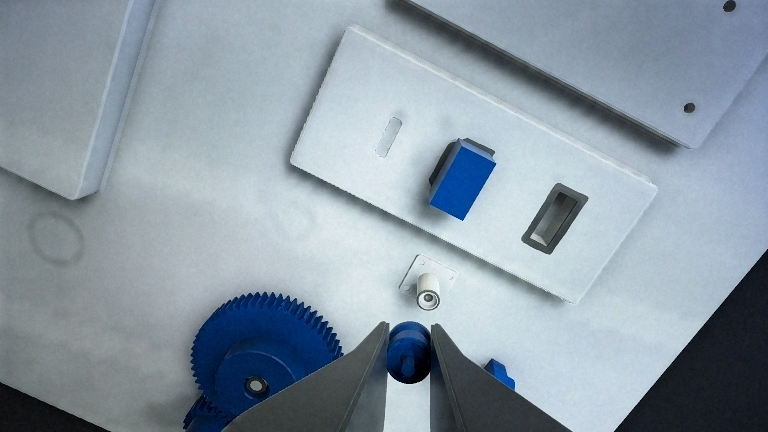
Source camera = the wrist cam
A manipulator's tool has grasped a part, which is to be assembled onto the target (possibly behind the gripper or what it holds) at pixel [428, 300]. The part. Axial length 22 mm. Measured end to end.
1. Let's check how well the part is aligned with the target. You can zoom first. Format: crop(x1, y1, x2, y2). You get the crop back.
crop(330, 210, 530, 410)
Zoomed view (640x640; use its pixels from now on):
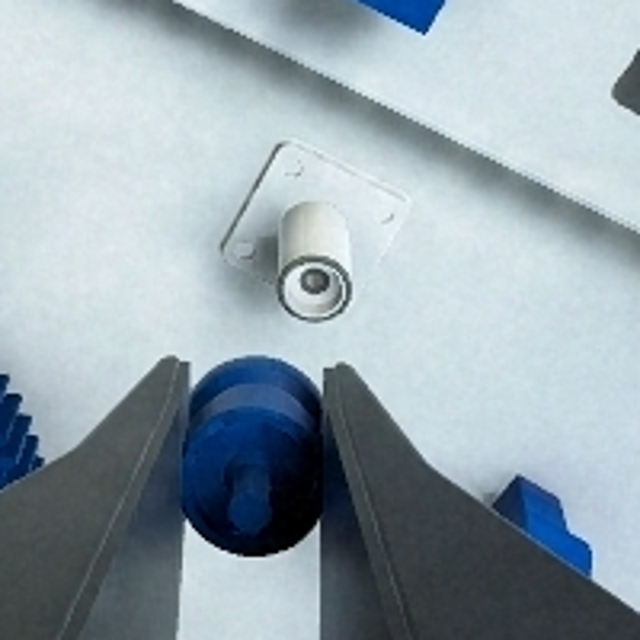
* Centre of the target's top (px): (314, 290)
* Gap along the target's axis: 23.9 mm
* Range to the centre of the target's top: 17.3 cm
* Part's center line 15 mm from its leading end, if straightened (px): (250, 523)
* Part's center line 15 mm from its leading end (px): (251, 483)
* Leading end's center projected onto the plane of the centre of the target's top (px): (263, 309)
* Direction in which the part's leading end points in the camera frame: [0.08, -0.06, 0.99]
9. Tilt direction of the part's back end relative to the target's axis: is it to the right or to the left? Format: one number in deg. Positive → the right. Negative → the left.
0.0
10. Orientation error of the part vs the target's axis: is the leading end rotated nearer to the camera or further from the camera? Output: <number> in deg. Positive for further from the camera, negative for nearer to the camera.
14.4
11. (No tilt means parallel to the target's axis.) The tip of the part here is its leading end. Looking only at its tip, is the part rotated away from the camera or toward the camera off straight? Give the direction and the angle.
Away from the camera, 14.4°
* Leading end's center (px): (256, 428)
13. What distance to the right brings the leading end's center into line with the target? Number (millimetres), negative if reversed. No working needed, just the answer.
5.7
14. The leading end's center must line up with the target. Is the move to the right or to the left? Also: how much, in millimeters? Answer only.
5.7 mm right
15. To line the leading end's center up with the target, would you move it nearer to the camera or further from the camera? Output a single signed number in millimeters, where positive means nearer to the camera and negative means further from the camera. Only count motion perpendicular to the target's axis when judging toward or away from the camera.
2.6
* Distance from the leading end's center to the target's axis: 6.3 mm
